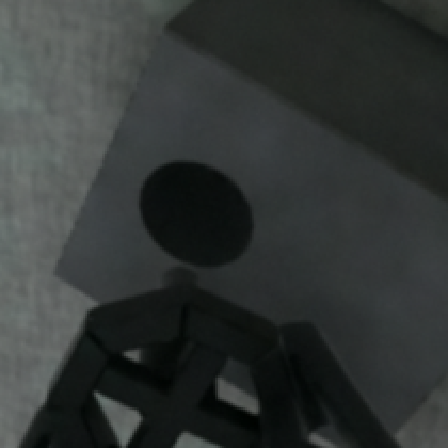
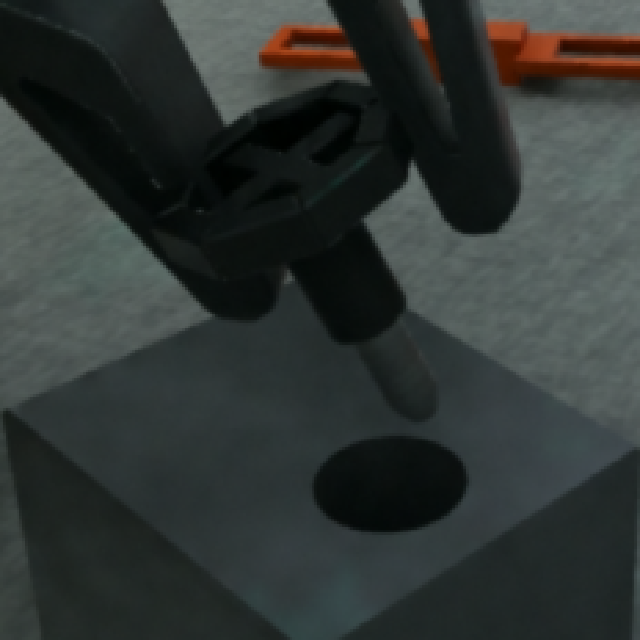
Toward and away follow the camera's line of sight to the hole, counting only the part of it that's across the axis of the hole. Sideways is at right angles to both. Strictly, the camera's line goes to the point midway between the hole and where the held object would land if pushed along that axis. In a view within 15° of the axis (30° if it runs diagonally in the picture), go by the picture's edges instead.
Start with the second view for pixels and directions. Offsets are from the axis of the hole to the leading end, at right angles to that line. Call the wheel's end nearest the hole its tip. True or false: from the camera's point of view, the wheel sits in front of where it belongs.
False
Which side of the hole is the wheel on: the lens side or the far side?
the far side
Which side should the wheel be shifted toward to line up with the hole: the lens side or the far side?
the lens side
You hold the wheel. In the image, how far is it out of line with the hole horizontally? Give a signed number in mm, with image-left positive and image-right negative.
-3.0 mm
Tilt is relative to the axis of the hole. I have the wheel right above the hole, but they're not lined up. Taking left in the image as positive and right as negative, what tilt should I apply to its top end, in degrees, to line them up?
-23°
